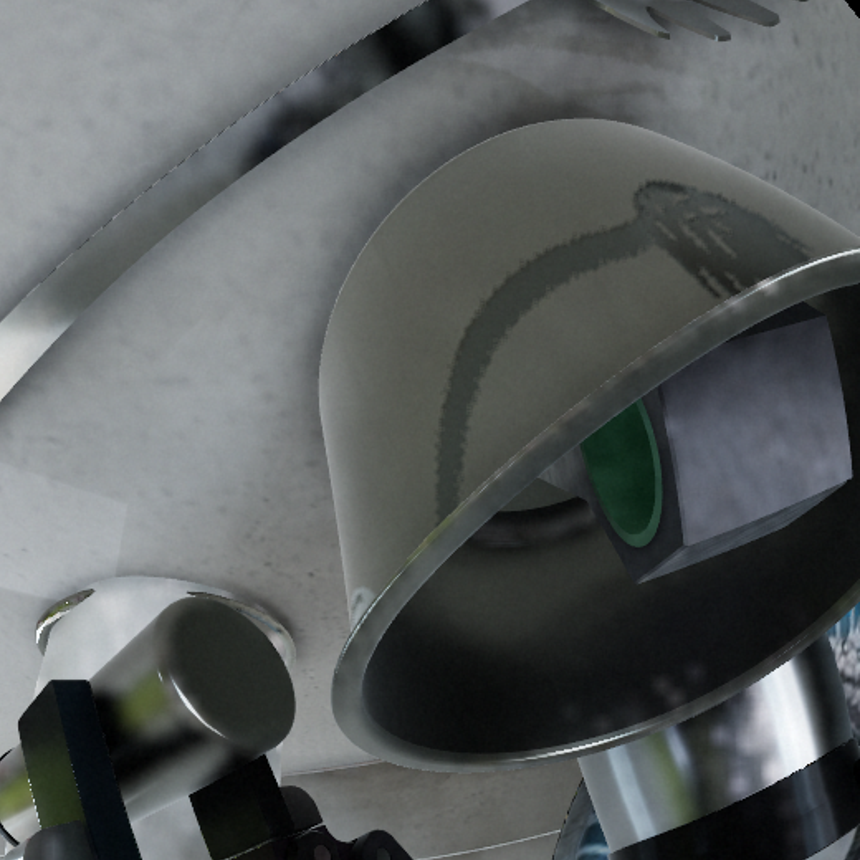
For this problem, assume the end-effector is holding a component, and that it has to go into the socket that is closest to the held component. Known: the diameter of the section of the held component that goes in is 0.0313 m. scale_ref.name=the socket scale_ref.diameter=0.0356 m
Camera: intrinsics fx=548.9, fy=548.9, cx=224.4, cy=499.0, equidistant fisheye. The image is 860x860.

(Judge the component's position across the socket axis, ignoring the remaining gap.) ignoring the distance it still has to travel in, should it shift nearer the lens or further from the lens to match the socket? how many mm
further from the lens, 18 mm
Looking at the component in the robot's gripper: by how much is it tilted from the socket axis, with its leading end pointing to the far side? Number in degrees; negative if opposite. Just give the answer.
-16
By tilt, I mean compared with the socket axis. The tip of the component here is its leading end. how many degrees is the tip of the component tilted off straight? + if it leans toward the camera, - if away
+16°
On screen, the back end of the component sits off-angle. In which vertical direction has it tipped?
Down
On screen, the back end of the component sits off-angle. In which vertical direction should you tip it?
Up
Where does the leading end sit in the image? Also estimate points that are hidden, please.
(234, 666)
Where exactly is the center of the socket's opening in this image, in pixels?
(612, 446)
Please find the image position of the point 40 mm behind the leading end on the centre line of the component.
(116, 751)
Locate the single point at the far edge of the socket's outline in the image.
(587, 461)
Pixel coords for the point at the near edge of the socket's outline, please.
(644, 425)
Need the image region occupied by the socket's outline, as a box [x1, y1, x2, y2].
[576, 356, 655, 534]
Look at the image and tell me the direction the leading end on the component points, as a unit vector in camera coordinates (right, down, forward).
[0.63, -0.65, -0.43]
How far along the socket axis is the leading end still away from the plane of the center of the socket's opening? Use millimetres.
79 mm
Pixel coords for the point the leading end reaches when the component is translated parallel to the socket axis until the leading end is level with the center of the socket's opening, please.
(679, 551)
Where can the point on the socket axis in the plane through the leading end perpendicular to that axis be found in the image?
(241, 548)
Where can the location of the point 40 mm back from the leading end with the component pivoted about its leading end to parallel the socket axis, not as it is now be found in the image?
(54, 691)
